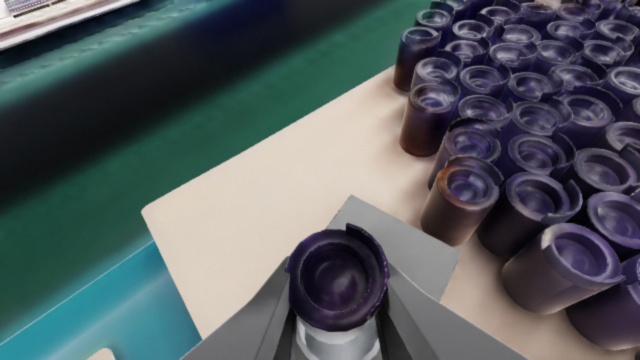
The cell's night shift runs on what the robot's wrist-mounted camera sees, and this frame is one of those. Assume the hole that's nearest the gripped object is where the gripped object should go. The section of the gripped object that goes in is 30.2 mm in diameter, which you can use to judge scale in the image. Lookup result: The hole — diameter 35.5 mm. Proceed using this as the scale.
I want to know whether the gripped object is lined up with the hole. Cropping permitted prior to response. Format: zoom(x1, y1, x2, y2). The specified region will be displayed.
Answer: zoom(210, 160, 410, 360)
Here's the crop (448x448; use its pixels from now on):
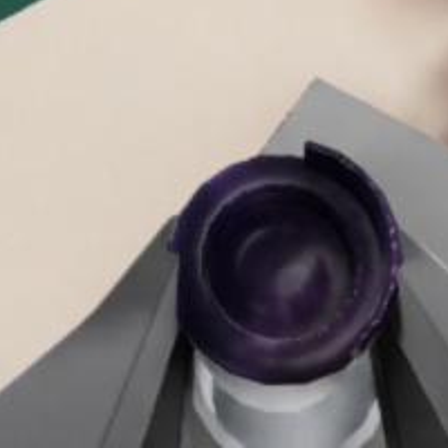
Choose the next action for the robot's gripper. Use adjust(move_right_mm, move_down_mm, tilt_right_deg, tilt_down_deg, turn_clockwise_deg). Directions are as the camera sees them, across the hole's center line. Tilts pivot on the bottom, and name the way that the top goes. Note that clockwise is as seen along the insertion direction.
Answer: adjust(1.9, 3.7, -2, -5, 0)
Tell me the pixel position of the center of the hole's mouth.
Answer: x=288, y=353
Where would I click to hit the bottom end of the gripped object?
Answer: x=277, y=319
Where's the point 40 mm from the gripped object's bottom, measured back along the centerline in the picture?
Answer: x=279, y=264
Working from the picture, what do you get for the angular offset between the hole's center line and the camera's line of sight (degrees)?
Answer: 12°
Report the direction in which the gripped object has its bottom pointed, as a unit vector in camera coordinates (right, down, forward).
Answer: [0.03, 0.52, 0.85]
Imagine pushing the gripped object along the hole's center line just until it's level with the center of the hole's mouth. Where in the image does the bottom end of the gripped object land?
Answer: x=278, y=333
